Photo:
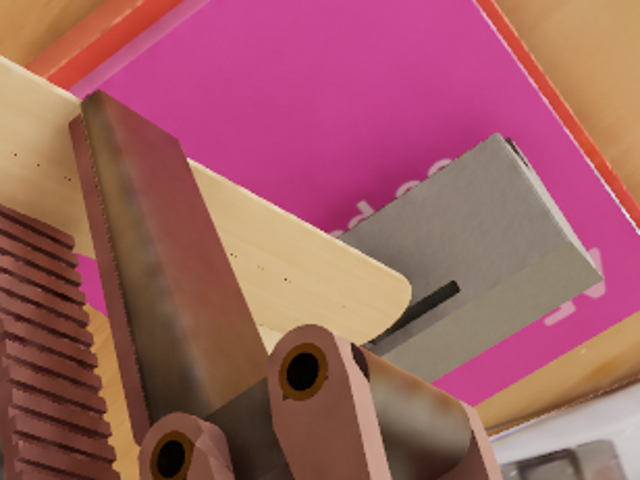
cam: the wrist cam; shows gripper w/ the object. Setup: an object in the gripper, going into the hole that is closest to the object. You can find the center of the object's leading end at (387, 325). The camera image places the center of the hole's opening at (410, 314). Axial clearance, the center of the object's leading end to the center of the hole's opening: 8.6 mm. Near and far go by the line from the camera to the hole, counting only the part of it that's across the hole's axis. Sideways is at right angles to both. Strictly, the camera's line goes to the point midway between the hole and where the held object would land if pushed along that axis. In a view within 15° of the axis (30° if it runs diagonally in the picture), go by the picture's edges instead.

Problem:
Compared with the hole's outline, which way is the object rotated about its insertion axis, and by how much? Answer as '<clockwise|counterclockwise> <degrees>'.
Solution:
counterclockwise 7
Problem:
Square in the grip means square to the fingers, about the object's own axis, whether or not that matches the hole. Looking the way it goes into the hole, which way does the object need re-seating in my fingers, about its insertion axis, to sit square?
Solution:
Clockwise
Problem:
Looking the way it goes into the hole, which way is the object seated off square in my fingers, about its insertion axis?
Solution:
Counterclockwise
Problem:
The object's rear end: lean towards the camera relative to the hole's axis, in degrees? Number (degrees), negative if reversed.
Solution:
-6
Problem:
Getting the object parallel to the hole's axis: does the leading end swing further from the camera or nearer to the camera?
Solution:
further
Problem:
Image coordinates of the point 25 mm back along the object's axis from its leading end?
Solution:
(333, 299)
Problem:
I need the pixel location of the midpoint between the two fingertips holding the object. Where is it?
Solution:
(71, 189)
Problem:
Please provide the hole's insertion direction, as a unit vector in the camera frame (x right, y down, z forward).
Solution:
[0.51, 0.36, 0.78]
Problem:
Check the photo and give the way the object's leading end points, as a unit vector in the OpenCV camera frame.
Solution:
[0.60, 0.36, 0.72]
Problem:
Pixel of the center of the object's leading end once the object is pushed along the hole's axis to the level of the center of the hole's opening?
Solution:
(401, 332)
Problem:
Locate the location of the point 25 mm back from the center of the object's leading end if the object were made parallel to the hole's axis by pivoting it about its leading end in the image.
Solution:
(344, 300)
